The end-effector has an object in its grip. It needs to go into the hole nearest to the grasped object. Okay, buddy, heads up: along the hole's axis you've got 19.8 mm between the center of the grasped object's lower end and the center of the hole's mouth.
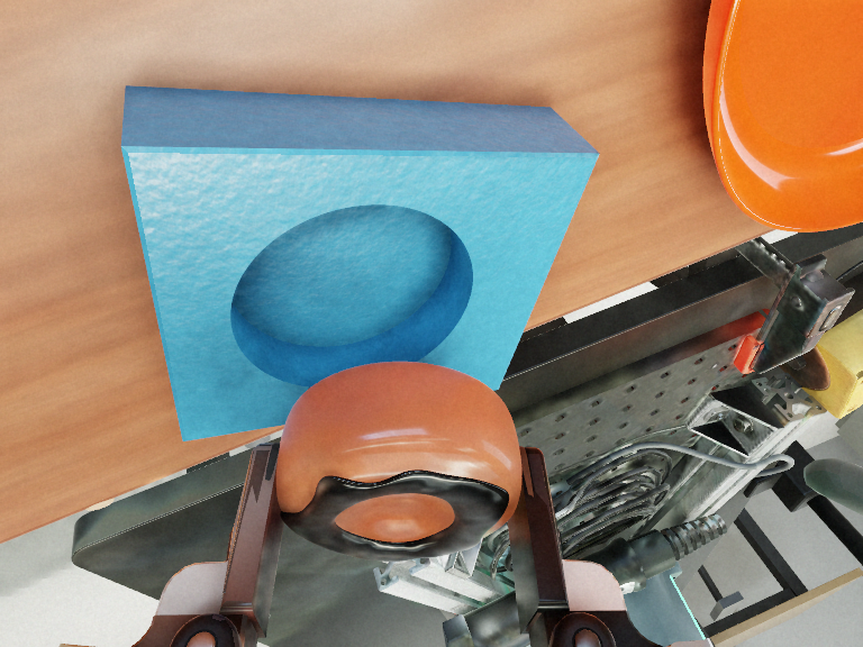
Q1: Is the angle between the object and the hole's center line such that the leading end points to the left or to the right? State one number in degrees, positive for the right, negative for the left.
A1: +17
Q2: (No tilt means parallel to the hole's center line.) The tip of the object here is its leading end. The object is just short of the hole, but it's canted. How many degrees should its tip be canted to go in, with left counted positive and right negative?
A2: +17°
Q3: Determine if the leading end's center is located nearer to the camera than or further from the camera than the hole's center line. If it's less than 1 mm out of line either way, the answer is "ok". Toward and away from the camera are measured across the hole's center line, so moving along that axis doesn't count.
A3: Further
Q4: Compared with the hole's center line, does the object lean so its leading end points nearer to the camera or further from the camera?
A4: Further
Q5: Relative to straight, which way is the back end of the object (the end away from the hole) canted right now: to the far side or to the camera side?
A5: Camera side
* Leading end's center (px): (400, 428)
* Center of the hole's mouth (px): (359, 309)
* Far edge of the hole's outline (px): (384, 377)
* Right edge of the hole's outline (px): (472, 269)
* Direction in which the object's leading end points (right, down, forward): [-0.03, -0.72, 0.70]
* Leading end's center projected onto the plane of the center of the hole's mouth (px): (380, 372)
